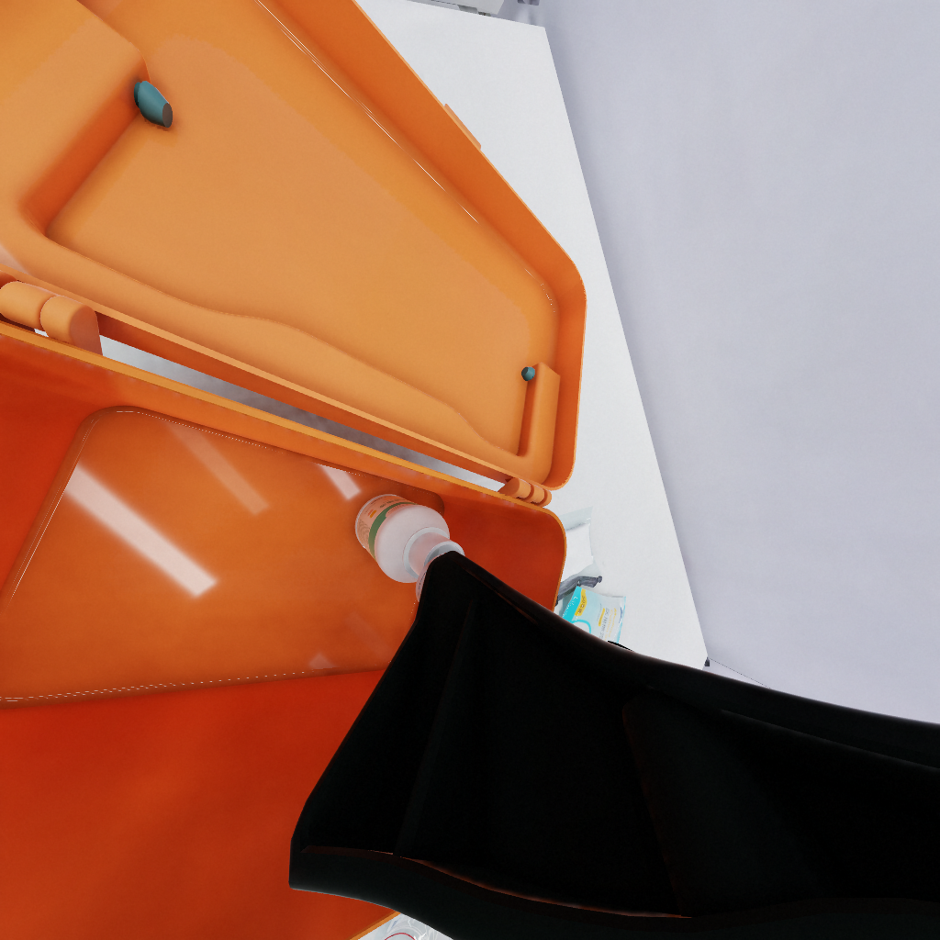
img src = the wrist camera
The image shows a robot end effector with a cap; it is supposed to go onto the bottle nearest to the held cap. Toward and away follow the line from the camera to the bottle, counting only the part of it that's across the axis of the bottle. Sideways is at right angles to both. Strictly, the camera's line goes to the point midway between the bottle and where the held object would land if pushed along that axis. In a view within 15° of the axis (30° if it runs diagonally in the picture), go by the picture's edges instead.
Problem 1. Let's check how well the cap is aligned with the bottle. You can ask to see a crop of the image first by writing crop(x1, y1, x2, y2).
crop(370, 510, 490, 630)
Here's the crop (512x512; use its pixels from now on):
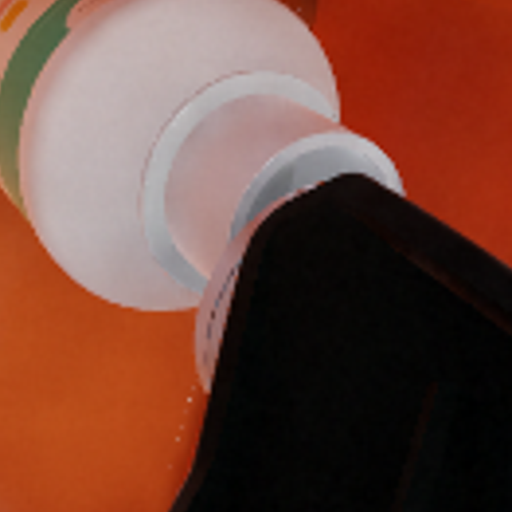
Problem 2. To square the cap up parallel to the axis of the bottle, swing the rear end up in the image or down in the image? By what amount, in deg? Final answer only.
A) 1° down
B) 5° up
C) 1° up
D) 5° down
B
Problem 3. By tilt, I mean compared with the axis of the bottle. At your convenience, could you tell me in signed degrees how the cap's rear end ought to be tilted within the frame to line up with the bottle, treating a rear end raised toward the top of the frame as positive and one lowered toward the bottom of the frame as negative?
+5°
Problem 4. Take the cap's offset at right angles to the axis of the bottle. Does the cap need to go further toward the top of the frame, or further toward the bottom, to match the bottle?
Further toward the top
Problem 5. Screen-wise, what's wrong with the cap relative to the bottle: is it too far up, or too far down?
It's too far down on the screen.
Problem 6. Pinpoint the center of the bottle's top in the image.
x=320, y=234
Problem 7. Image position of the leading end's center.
x=318, y=306
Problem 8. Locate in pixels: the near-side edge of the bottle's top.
x=251, y=180
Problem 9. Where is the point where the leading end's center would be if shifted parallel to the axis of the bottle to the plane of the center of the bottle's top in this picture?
x=295, y=287
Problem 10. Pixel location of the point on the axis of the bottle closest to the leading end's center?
x=344, y=250
